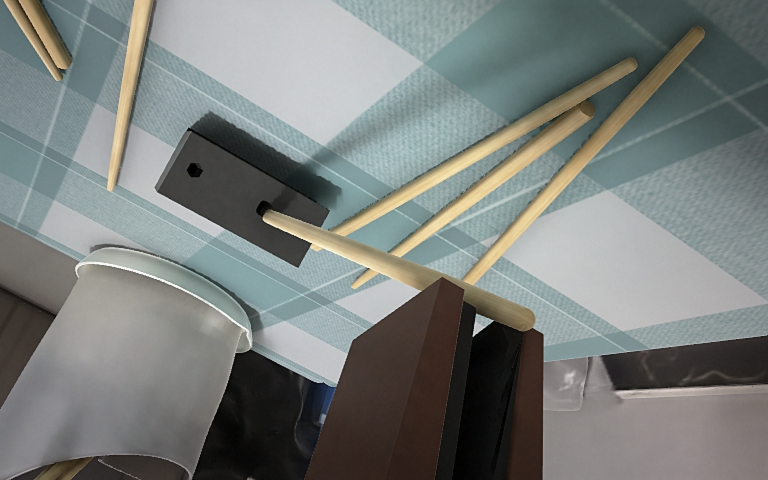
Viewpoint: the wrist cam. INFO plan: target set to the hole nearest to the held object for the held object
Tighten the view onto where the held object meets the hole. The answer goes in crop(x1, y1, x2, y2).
crop(220, 150, 320, 250)
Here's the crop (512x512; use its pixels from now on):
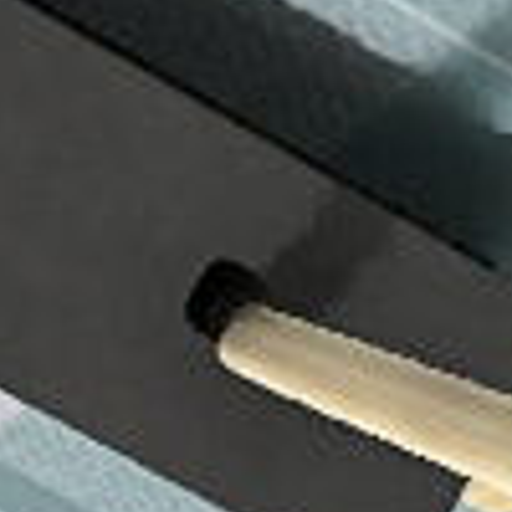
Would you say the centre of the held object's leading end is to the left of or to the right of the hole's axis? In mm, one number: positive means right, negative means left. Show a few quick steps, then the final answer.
Leading end at (256, 343), hole at (231, 304)
Gap along the axis ≈ 2.8 mm
Pushed straight in, it lands at (250, 339)
Its miss has a component of 18.0 px right
Scale that way ≈ 13.43 px/mm
Offset = 18.0 / 13.43 = 1.3 mm
Answer: 1.3
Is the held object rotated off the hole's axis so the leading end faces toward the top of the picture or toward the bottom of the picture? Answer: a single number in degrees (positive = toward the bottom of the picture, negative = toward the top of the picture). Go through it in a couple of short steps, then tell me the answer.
Leading end at (256, 343)
50 mm back along its center line: (399, 400)
If it were straight, that would be at (391, 422)
The difference has a component of 20.8 px toward the top of the picture
At about 15.9 px/mm, that's 20.8 / 15.9 = 1.3 mm
Its back end leans asin(1.3 / 50) = 1° that way, so its leading end points toward the bottom of the picture
Answer: 1
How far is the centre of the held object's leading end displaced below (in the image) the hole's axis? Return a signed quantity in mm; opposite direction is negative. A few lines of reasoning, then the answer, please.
Leading end at (256, 343), hole at (231, 304)
Gap along the axis ≈ 2.8 mm
Pushed straight in, it lands at (250, 339)
Its miss has a component of 35.4 px toward the bottom of the picture
Scale that way ≈ 13.42 px/mm
Offset = 35.4 / 13.42 = 2.6 mm
Answer: 2.6
